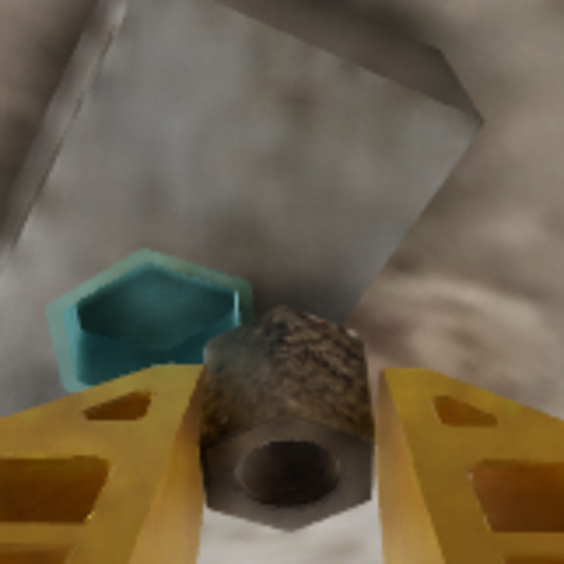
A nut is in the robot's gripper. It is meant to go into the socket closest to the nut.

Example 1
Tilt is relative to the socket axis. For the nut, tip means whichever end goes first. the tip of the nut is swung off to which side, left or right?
right
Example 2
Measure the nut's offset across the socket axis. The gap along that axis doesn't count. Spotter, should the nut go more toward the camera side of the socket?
Yes
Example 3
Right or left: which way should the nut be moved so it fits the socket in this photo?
left
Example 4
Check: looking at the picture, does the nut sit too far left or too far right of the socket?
Too far right
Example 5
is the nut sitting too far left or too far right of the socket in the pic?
too far right
